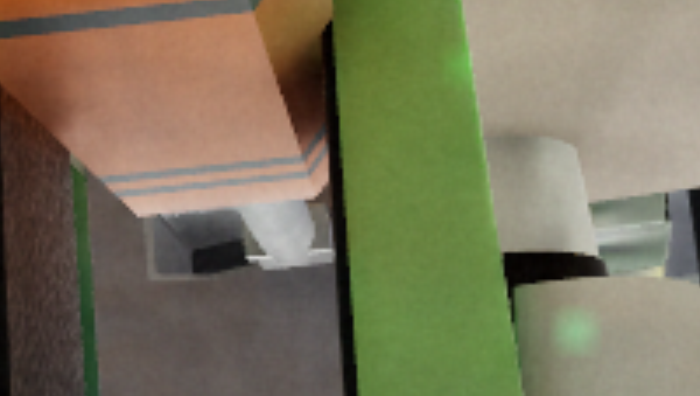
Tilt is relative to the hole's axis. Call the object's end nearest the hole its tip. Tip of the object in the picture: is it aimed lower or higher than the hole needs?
higher

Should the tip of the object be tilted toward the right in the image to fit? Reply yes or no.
yes

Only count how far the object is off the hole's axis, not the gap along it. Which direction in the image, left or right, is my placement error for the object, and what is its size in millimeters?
Right, 11.2 mm

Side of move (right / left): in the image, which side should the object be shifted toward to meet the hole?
Left

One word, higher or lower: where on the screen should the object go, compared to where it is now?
higher

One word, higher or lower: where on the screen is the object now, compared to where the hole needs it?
lower
